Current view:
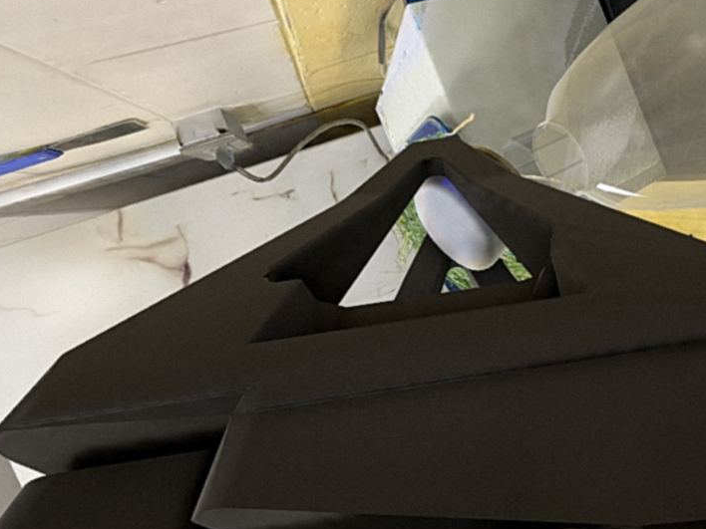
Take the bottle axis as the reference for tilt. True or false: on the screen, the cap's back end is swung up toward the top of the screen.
False
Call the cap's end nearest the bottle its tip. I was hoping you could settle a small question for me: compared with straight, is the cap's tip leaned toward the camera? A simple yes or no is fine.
No
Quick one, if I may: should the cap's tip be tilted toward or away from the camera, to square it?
Toward
